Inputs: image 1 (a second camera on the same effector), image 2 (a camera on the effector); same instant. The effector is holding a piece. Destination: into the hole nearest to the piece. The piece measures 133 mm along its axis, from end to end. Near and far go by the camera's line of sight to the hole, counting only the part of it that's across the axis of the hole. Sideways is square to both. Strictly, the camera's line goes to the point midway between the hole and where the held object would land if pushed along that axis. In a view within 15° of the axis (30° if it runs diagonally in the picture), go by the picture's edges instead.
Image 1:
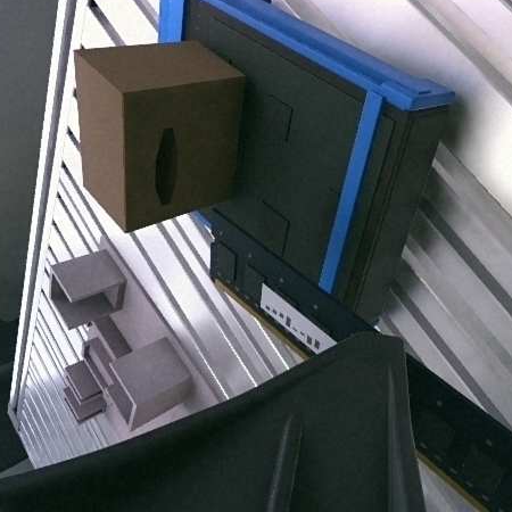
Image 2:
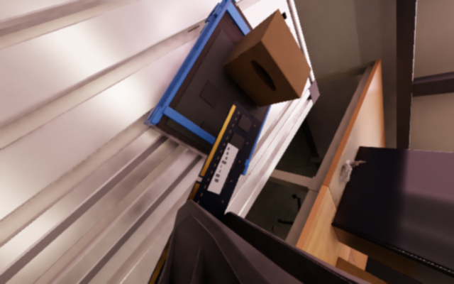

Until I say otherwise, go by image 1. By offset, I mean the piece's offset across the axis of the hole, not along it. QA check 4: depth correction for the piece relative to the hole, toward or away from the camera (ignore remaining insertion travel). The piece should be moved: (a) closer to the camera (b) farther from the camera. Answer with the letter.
b
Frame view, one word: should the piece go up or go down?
up
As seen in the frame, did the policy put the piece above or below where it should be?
Below
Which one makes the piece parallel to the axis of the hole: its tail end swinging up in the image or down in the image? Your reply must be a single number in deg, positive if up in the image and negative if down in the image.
-5
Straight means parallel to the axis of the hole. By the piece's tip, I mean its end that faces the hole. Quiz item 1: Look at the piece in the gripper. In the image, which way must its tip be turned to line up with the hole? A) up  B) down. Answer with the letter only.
A
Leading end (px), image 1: (212, 244)
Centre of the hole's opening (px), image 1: (166, 168)
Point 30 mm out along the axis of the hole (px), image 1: (210, 210)
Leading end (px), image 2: (248, 112)
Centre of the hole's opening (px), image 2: (264, 76)
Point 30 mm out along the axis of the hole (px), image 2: (251, 104)
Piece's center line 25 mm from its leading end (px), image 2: (235, 142)
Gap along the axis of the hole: 42.2 mm
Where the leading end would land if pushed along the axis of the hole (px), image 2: (268, 70)
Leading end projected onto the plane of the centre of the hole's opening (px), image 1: (148, 181)
